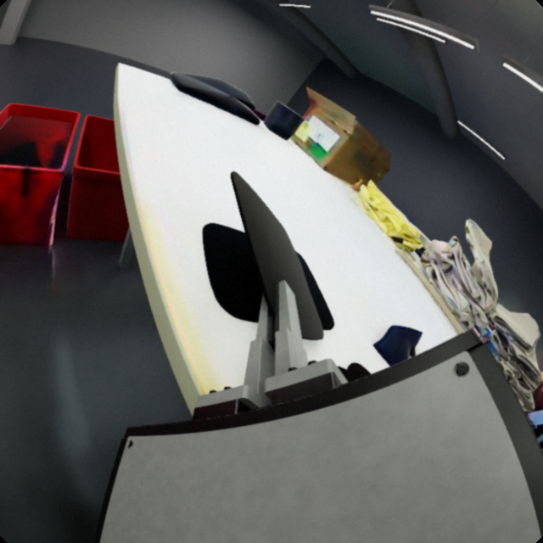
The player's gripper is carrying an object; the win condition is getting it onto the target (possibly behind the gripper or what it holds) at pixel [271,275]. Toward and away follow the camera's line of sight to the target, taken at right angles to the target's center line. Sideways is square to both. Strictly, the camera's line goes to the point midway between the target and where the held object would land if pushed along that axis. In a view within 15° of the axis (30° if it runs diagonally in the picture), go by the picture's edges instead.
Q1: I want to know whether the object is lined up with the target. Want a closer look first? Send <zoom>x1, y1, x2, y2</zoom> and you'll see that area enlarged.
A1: <zoom>120, 110, 450, 440</zoom>
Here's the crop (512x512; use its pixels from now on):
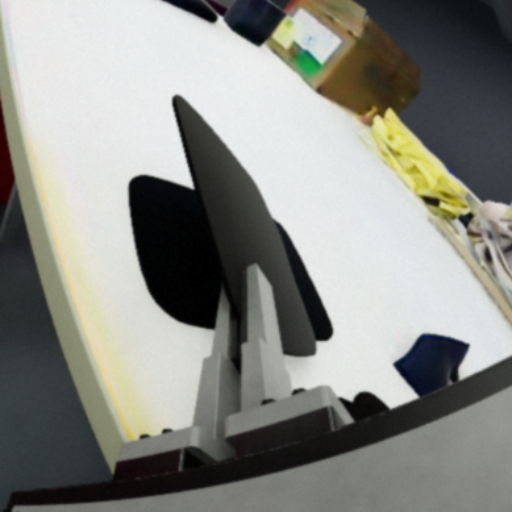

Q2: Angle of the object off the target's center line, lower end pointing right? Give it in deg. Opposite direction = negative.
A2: -22

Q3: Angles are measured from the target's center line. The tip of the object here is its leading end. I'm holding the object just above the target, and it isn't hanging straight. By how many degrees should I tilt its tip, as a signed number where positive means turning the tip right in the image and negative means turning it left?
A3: 22°

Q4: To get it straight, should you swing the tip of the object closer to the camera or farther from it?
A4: farther

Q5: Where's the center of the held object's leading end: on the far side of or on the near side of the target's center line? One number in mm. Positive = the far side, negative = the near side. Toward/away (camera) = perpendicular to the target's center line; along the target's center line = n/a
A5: -26.9

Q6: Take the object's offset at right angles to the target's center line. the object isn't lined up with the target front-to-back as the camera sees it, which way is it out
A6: forward, toward the camera
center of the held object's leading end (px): (251, 234)
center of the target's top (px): (235, 255)
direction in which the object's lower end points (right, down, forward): [-0.86, 0.42, 0.29]
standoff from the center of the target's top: 33.0 mm
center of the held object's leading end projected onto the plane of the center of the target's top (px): (217, 273)
